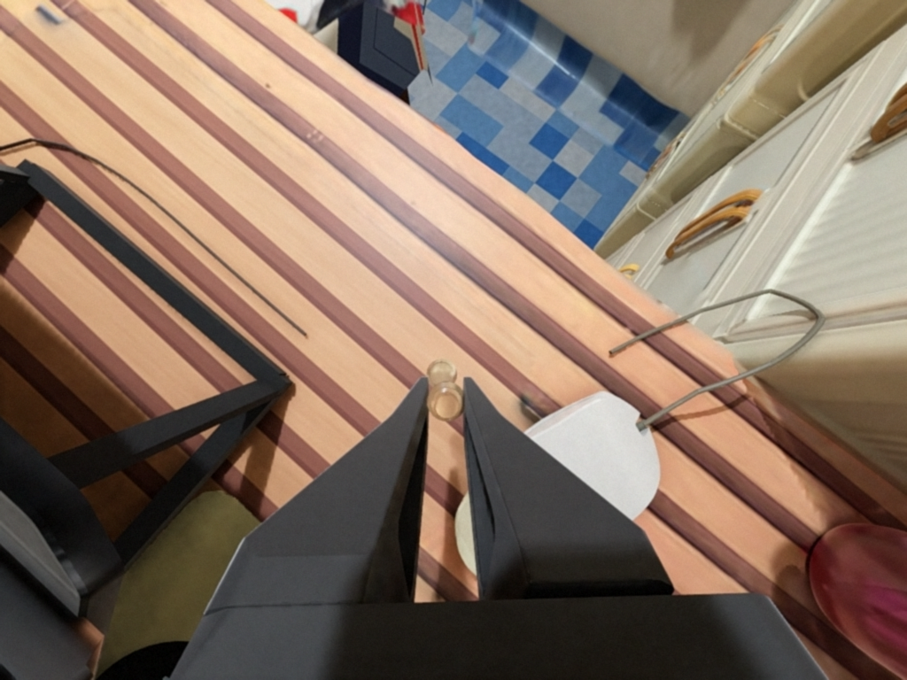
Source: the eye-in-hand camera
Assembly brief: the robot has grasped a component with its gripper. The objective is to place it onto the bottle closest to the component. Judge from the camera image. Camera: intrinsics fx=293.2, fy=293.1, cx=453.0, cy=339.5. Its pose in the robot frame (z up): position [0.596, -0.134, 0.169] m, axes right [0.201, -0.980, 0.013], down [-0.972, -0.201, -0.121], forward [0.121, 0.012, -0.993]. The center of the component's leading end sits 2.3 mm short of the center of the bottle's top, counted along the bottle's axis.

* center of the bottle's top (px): [441, 374]
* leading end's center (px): [446, 398]
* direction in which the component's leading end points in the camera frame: [-0.03, 0.11, 0.99]
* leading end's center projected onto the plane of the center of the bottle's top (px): [446, 397]

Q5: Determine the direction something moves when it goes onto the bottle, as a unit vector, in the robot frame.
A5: [0.00, 0.00, -1.00]

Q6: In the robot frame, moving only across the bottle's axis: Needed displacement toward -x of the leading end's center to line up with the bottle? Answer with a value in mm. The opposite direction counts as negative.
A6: -9

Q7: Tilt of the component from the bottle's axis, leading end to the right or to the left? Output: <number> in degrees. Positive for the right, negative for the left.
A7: -1

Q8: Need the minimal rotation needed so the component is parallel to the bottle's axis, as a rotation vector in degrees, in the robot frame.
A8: [-1, 1, 0]

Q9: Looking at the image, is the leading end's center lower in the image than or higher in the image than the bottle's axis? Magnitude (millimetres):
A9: lower, 10 mm

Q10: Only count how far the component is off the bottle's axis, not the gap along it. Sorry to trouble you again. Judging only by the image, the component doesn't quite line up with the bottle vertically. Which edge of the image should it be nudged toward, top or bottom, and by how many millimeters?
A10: Top, 10 mm

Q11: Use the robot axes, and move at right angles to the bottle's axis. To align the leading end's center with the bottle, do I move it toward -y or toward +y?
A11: +y

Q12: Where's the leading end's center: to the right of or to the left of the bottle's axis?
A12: right

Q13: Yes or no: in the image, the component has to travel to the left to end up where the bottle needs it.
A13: Yes
